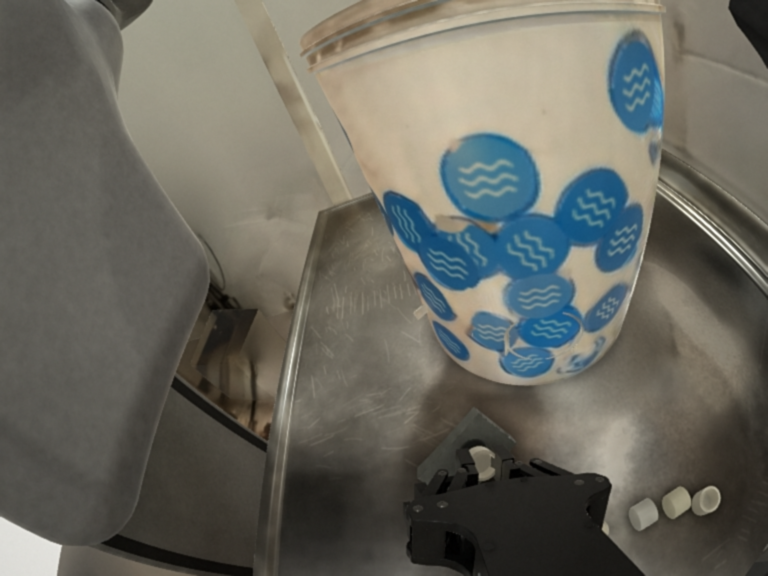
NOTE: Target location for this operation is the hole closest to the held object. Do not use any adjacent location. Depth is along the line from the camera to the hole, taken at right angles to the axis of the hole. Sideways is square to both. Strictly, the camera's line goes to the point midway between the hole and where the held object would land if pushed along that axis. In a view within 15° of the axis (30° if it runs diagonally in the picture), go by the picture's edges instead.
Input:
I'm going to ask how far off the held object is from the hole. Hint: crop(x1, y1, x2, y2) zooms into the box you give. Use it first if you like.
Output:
crop(420, 390, 520, 490)
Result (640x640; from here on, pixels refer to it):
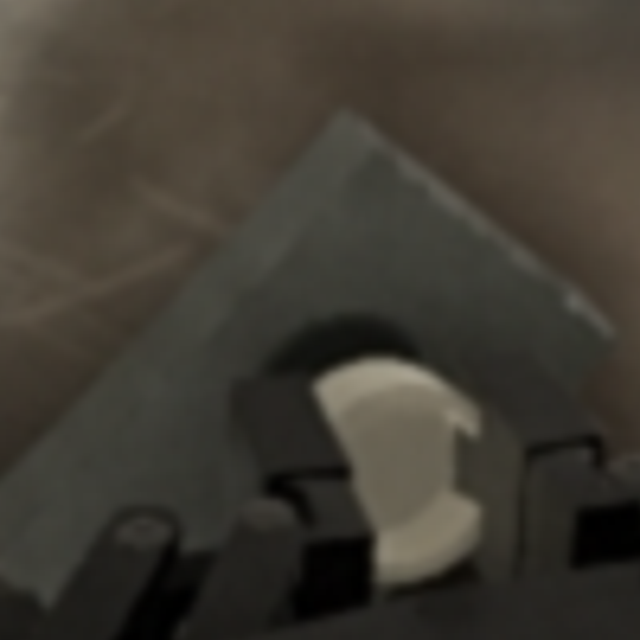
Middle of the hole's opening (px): [344, 400]
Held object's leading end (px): [369, 452]
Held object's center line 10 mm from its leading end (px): [393, 474]
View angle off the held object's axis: 18°
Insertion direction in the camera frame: [0.10, 0.11, 0.99]
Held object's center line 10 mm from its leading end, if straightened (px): [387, 493]
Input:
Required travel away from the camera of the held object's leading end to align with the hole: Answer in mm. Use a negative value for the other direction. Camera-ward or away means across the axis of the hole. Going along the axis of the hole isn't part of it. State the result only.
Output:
0.2
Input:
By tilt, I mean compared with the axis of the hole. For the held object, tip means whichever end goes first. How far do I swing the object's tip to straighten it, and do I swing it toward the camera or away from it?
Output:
9°, toward the camera
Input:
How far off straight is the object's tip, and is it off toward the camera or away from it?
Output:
9°, away from the camera
